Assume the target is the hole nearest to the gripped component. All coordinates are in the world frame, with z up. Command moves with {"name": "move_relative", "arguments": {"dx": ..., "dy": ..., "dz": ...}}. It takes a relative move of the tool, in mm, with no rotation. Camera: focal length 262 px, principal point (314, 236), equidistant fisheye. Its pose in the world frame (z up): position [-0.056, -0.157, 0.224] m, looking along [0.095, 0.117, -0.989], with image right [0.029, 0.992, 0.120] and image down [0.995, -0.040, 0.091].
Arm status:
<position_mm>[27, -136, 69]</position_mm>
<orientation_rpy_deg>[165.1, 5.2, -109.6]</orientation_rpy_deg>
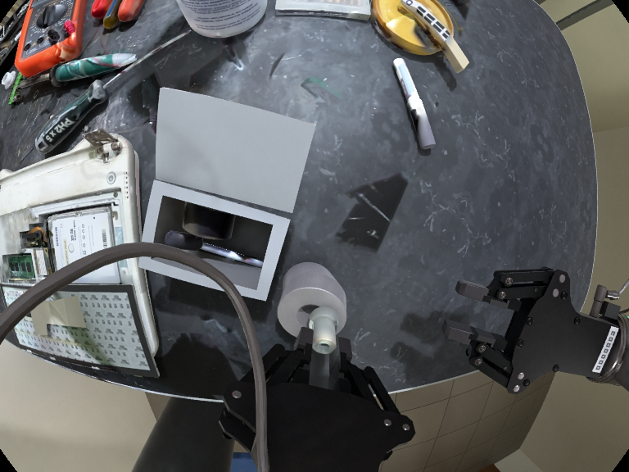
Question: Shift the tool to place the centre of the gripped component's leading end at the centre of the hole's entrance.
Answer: {"name": "move_relative", "arguments": {"dx": -1, "dy": -9, "dz": -2}}
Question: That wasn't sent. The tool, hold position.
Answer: {"name": "move_relative", "arguments": {"dx": 0, "dy": 0, "dz": 0}}
